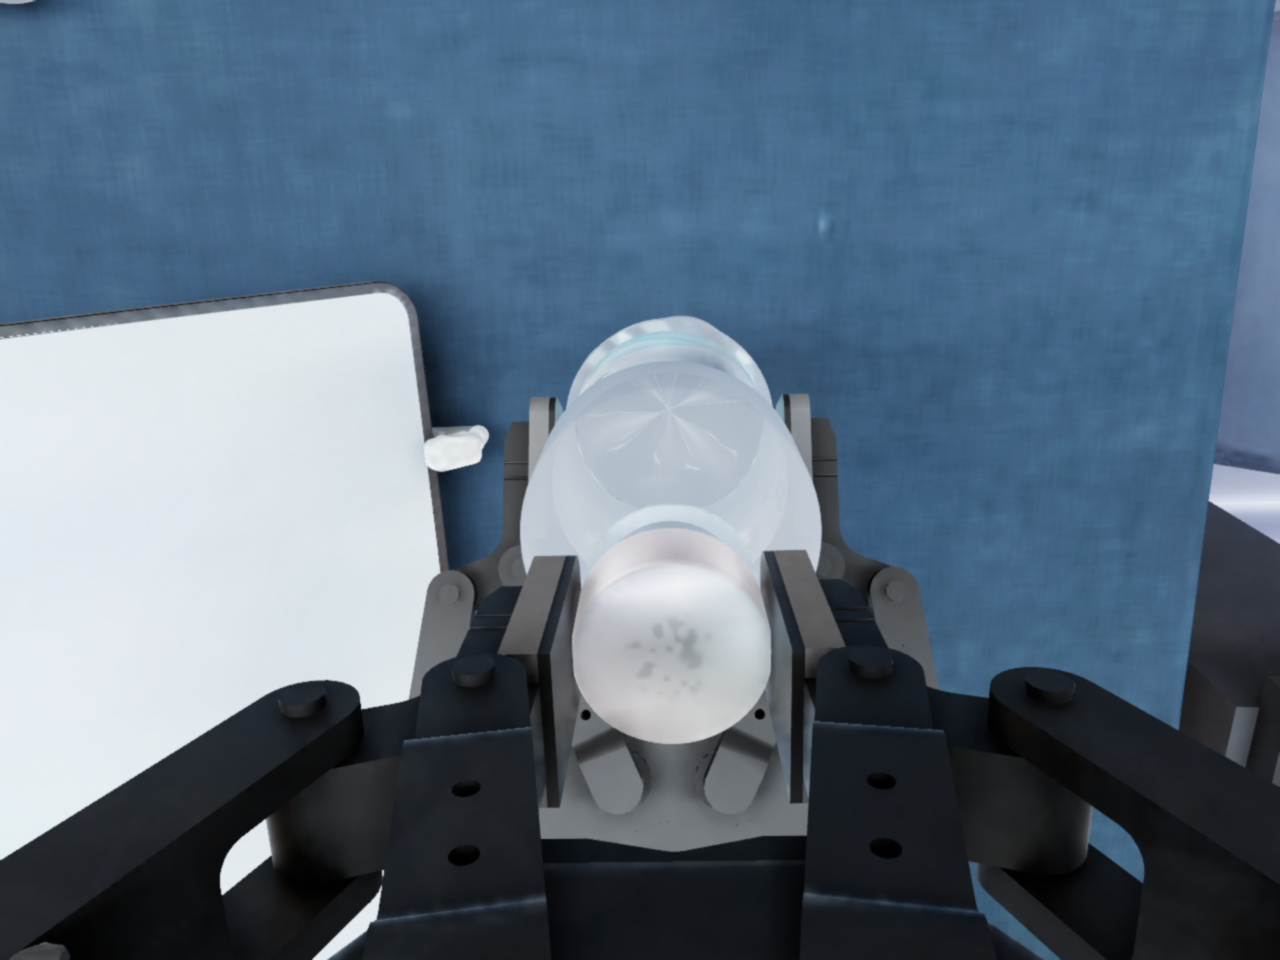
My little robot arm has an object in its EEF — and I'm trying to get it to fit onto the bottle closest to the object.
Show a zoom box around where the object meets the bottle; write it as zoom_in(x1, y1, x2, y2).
zoom_in(480, 370, 800, 690)
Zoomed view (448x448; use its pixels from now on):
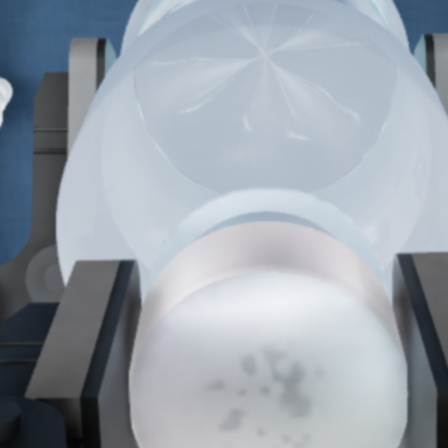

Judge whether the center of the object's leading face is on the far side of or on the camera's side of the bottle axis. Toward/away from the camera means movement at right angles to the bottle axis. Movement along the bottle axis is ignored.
camera's side

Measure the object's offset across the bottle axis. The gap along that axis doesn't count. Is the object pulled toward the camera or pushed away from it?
pulled

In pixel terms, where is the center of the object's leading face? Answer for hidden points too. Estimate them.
[266, 343]

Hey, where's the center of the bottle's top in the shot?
[266, 304]

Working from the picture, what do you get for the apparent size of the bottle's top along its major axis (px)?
244 px

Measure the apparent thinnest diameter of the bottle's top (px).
223 px

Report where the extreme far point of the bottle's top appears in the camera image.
[267, 414]

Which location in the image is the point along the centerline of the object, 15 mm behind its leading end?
[268, 403]

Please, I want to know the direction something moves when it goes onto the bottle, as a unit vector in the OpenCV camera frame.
[0.03, -0.30, 0.96]

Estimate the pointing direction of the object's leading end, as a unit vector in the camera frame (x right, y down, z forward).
[0.02, -0.29, 0.96]

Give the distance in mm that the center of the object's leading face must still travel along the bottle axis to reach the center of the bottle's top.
18 mm

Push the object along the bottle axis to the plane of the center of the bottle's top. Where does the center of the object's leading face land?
[266, 283]

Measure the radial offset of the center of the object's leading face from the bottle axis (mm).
3 mm
